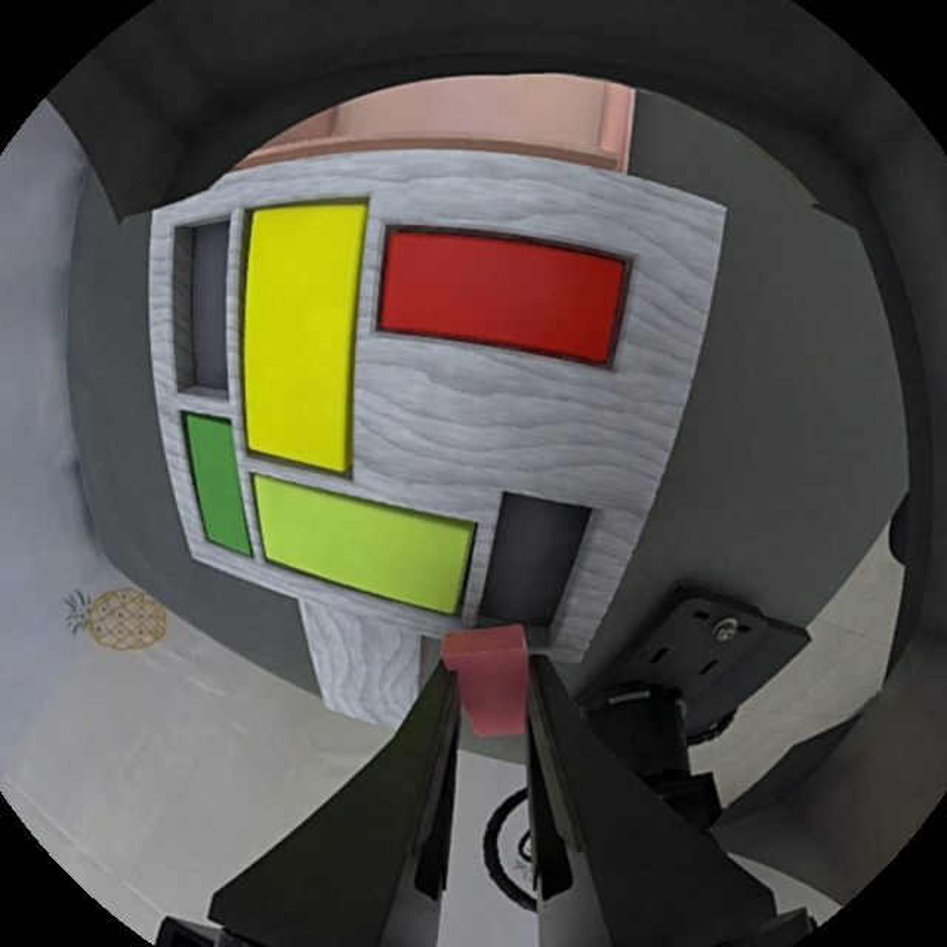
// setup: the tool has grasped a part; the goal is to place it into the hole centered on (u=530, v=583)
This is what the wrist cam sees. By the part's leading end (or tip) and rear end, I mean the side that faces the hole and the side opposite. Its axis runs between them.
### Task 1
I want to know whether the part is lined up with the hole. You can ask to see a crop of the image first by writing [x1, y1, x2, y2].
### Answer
[240, 460, 640, 860]
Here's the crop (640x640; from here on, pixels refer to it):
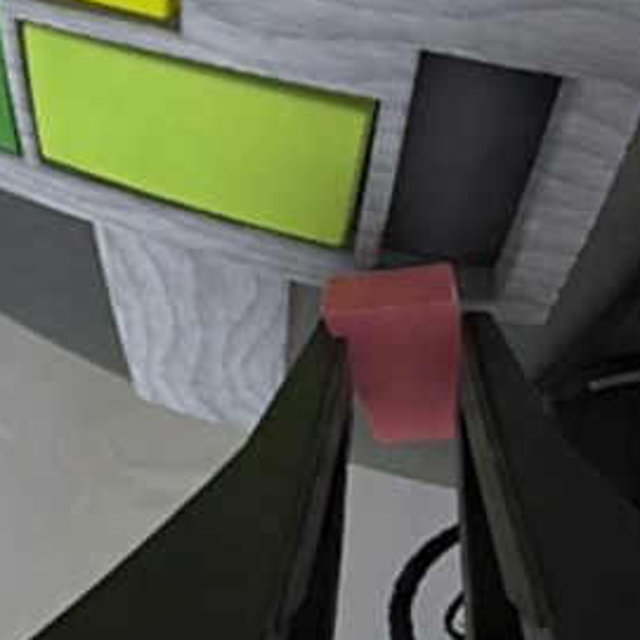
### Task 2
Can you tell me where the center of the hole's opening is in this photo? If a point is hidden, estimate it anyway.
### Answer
(463, 197)
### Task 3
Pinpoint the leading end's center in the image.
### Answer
(409, 348)
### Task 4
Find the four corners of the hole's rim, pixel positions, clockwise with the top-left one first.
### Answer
(416, 48), (581, 80), (496, 303), (370, 280)
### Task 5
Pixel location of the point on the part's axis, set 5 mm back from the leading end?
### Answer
(409, 372)
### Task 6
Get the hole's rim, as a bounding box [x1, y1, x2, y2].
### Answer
[370, 48, 581, 303]
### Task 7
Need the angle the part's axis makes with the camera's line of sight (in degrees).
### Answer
55
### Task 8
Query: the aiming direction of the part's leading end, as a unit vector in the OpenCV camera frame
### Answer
[0.03, -0.43, 0.90]
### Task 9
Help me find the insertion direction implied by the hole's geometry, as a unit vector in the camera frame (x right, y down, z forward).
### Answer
[0.16, -0.43, 0.89]
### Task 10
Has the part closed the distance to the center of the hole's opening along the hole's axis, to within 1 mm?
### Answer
No
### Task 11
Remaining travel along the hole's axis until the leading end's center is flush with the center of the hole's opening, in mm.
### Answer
7.5 mm
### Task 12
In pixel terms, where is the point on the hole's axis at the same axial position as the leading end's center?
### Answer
(461, 232)
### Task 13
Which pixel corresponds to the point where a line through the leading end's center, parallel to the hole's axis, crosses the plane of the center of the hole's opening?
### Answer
(414, 315)
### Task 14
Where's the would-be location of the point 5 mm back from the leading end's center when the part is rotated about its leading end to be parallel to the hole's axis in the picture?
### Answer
(405, 372)
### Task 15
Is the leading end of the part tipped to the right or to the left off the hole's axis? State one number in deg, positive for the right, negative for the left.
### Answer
-7
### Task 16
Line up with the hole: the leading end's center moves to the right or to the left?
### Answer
Right
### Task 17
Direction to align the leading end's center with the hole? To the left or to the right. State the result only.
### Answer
Right
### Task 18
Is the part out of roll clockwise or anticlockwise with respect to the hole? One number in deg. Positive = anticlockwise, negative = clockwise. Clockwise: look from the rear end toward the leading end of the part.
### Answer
19
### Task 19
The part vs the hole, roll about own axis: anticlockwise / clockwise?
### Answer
Anticlockwise
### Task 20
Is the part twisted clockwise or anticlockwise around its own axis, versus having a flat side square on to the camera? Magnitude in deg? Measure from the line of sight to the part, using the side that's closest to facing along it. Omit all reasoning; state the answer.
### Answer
9° anticlockwise
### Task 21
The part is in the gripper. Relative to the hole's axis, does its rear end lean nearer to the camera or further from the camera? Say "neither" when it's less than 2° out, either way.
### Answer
neither
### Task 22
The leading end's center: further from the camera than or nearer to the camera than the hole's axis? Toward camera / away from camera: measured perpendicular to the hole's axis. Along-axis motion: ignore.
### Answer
Further
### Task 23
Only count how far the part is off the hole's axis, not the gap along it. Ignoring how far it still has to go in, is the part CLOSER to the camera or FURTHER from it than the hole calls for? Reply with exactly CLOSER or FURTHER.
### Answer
FURTHER
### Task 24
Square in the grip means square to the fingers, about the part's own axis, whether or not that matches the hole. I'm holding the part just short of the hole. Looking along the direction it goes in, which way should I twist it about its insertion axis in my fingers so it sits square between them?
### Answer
Clockwise
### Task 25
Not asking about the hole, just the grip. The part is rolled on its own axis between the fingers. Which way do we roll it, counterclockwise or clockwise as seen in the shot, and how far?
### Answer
Clockwise, 10°
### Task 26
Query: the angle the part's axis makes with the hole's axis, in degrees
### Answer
7
